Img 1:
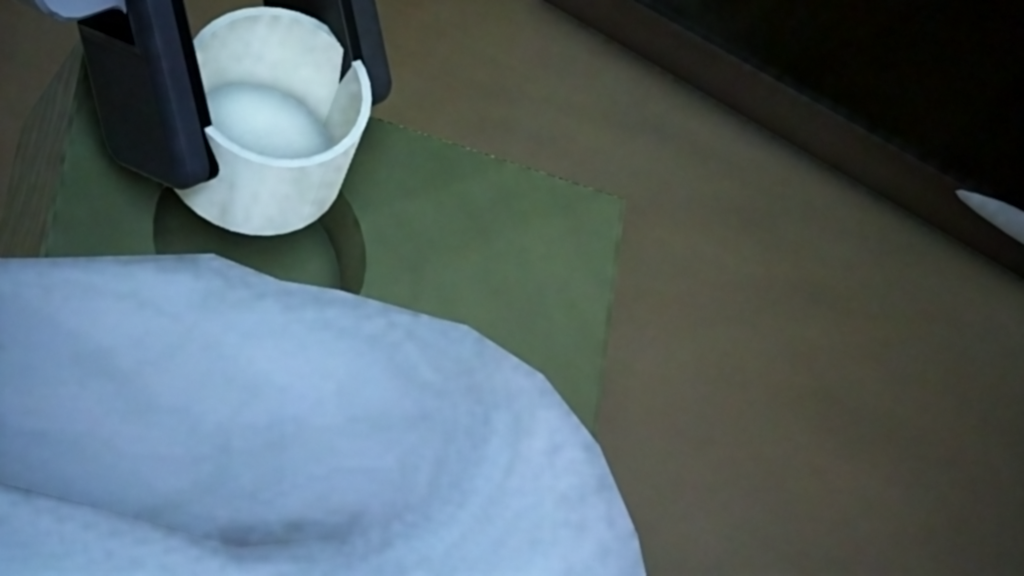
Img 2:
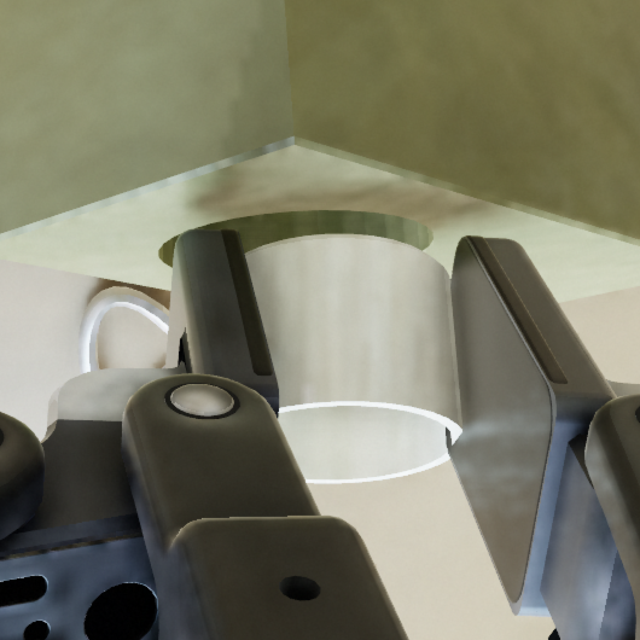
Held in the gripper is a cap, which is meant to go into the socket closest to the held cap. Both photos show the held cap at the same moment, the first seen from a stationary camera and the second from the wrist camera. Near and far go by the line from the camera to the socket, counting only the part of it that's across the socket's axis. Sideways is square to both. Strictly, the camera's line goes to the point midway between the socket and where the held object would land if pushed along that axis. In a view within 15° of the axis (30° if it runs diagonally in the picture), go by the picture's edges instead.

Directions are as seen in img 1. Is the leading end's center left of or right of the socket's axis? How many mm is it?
Left, 8.7 mm

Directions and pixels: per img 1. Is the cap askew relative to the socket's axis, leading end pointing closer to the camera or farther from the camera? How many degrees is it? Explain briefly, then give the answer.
Leading end at (251, 159)
10 mm back along its center line: (265, 120)
If it were straight, that would be at (275, 130)
The difference has a component of 1.3 px farther from the camera
At about 6.15 px/mm, that's 1.3 / 6.15 = 0.2 mm
Its rear end leans asin(0.2 / 10) = 1° that way, so its leading end points closer to the camera
Answer: Closer, 1°

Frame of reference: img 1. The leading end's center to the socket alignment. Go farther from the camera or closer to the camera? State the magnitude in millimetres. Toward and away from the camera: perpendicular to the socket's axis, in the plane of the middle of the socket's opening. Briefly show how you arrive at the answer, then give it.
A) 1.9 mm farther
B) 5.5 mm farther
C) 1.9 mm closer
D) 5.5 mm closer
Img 1: leading end at (251, 159), socket at (260, 244)
Img 2: leading end at (329, 282), socket at (294, 248)
Let g be the gap along the axis, d the offset away from img 1's camera, and s the offset to the right in img 1
s ≈ -8.7 mm
In img 1 it looks 7.9 mm out along the axis: 0.51 g + 0.86 d + 0.02 s = 7.9
In img 2 it looks 4.0 mm out along the axis: 0.97 g - 0.05 d + 0.24 s = 4.0
Solving: g = 6.6 mm, d = 5.5 mm
Answer: D

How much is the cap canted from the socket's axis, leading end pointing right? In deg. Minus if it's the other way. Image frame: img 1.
11
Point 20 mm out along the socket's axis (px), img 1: (310, 187)
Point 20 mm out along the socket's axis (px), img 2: (306, 419)
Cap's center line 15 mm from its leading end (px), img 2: (336, 412)
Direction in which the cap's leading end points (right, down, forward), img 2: [0.01, -0.88, 0.48]
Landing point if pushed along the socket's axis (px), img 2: (324, 224)
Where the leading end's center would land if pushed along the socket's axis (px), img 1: (235, 178)
